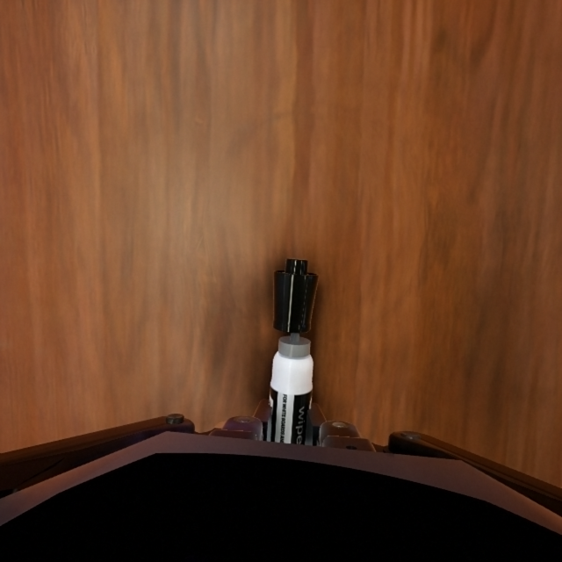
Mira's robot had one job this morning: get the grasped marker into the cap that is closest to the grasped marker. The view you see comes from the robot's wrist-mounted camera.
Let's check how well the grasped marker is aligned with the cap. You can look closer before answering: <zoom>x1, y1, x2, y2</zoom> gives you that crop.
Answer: <zoom>250, 300, 380, 430</zoom>
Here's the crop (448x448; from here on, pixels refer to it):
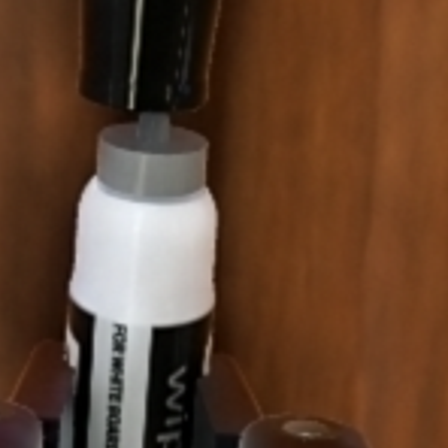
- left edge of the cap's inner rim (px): [82, 90]
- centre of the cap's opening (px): [141, 95]
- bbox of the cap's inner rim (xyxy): [82, 81, 199, 112]
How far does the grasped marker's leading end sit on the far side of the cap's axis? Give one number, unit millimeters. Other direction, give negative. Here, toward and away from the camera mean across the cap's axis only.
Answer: -0.3
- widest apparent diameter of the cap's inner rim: 118 px
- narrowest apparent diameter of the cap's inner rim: 29 px
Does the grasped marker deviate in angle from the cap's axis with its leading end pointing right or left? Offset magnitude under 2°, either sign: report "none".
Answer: none
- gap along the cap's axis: 1.2 mm
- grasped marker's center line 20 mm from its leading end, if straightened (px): [141, 269]
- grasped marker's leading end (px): [155, 107]
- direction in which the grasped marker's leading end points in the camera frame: [0.07, -0.99, -0.10]
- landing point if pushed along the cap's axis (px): [156, 98]
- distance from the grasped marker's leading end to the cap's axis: 1.8 mm
